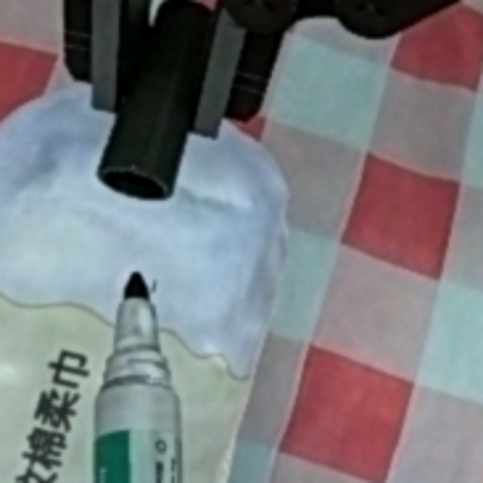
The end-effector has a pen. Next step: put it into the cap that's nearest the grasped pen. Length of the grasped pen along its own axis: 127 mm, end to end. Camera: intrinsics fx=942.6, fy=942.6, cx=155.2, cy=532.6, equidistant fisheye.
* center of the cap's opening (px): (134, 184)
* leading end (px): (136, 272)
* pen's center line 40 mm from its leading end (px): (137, 468)
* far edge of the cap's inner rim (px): (131, 195)
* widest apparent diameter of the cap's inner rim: 63 px
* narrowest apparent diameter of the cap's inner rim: 22 px
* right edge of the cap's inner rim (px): (164, 193)
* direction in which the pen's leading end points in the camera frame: [-0.02, -0.97, 0.25]
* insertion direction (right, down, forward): [0.26, -0.96, 0.02]
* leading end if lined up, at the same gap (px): (107, 272)
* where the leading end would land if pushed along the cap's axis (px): (162, 183)

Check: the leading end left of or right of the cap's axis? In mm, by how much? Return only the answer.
right, 5 mm

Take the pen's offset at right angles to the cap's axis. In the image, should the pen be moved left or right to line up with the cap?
Left

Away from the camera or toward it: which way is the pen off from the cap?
toward

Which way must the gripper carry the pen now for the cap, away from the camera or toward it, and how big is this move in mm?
Away from the camera, 5 mm.

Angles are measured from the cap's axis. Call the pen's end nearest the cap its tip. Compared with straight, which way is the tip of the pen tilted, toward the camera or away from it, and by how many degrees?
Away from the camera, 15.7°

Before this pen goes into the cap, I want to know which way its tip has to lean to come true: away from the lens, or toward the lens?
Toward the lens

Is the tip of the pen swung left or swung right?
It's swung left.

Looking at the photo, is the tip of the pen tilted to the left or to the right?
To the left.
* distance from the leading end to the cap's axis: 8 mm
